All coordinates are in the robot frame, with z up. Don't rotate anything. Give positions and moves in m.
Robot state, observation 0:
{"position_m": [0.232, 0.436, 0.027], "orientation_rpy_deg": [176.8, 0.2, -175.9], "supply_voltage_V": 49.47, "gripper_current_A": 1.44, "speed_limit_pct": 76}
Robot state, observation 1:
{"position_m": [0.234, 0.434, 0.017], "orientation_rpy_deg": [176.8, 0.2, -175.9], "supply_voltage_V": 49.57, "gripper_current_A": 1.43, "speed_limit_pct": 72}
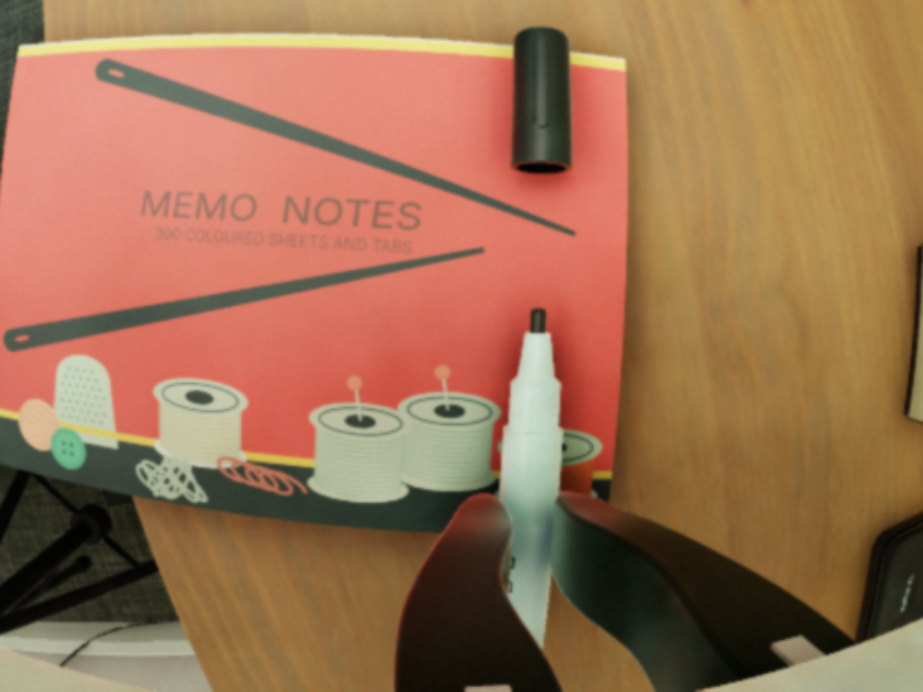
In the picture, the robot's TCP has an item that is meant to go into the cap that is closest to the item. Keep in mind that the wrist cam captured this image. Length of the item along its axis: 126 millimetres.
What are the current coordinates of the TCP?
[0.234, 0.434, 0.017]
